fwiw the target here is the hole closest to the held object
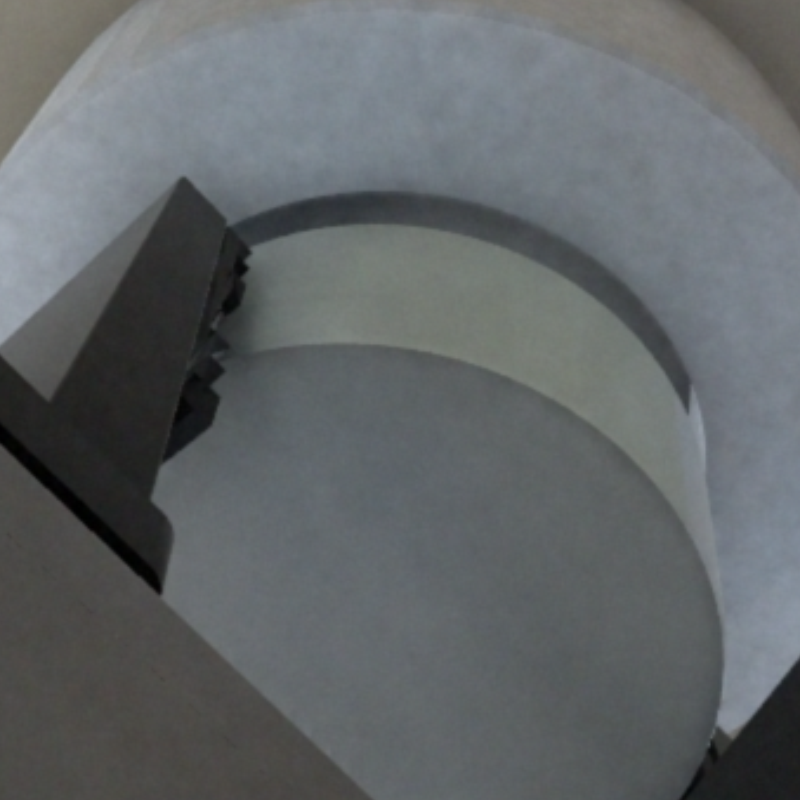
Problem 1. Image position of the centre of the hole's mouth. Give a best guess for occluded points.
(390, 471)
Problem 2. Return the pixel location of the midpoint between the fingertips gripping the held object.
(372, 559)
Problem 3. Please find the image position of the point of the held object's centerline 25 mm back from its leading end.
(362, 648)
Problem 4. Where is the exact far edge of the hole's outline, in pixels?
(364, 702)
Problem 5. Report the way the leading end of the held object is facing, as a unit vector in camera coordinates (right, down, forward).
[0.15, -0.40, 0.90]
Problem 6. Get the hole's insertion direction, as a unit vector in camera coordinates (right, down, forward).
[0.12, -0.47, 0.87]
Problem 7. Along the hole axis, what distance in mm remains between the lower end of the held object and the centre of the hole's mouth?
8.2 mm
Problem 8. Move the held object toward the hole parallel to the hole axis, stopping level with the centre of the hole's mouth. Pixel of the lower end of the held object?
(391, 471)
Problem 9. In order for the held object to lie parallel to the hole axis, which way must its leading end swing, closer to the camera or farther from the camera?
closer
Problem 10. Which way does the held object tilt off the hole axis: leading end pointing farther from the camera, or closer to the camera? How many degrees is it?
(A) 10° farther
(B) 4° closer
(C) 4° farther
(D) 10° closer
C
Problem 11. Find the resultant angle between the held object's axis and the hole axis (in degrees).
5°
